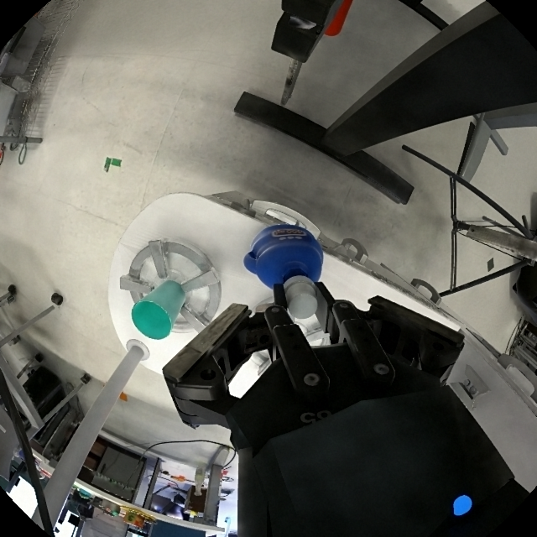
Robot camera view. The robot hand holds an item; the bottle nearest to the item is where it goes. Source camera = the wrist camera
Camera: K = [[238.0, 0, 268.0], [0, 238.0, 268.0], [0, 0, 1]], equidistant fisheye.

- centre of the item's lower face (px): (298, 291)
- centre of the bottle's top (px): (295, 280)
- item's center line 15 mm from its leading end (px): (301, 300)
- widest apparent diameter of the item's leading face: 34 px
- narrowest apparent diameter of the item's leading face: 31 px
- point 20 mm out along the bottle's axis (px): (299, 292)
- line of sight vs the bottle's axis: 24°
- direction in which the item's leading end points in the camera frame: [-0.01, -0.34, 0.94]
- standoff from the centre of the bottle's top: 6.4 mm
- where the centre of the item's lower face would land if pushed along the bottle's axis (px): (297, 287)
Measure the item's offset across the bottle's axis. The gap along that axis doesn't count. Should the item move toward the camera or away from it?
toward
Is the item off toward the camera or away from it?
away
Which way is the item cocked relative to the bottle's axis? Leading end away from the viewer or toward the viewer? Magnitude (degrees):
0°
